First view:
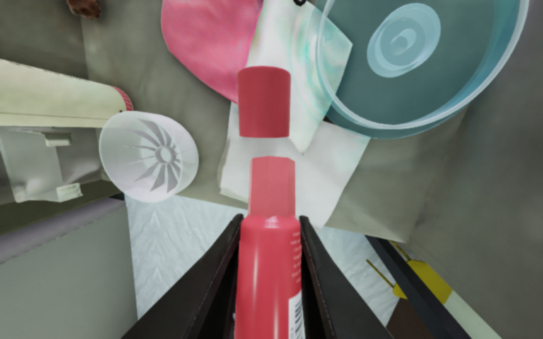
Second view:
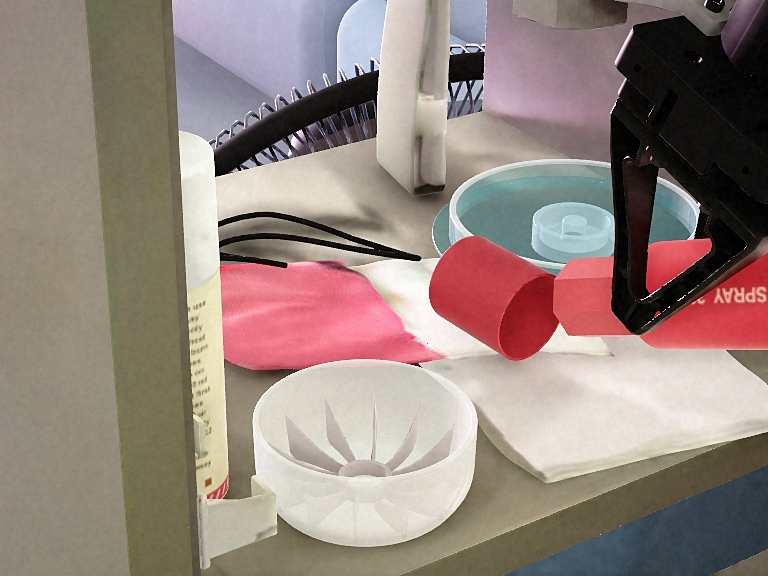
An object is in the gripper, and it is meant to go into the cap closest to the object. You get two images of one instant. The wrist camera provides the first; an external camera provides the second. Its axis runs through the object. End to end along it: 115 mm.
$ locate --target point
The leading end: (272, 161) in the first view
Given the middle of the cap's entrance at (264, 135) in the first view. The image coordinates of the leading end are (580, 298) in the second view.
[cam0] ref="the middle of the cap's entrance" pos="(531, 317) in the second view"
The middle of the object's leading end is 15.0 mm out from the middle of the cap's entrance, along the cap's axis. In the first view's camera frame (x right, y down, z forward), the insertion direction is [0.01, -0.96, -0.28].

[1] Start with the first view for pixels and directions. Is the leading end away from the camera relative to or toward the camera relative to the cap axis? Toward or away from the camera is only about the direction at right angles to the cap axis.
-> Toward

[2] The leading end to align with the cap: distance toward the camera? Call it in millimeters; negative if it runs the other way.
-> -13.4

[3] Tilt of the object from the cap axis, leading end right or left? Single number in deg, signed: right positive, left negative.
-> 1

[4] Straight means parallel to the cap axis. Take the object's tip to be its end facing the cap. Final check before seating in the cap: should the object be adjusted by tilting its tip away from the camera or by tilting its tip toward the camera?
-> It should be adjusted by tilting its tip 26° toward the camera.
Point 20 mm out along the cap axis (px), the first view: (264, 164)
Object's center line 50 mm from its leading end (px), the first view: (270, 246)
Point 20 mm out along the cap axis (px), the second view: (573, 341)
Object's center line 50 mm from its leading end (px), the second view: (693, 294)
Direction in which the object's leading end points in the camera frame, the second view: [-0.64, 0.03, 0.77]
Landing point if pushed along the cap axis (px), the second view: (549, 281)
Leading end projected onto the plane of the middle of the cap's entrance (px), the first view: (272, 137)

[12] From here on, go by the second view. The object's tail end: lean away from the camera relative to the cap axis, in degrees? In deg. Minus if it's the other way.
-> -14
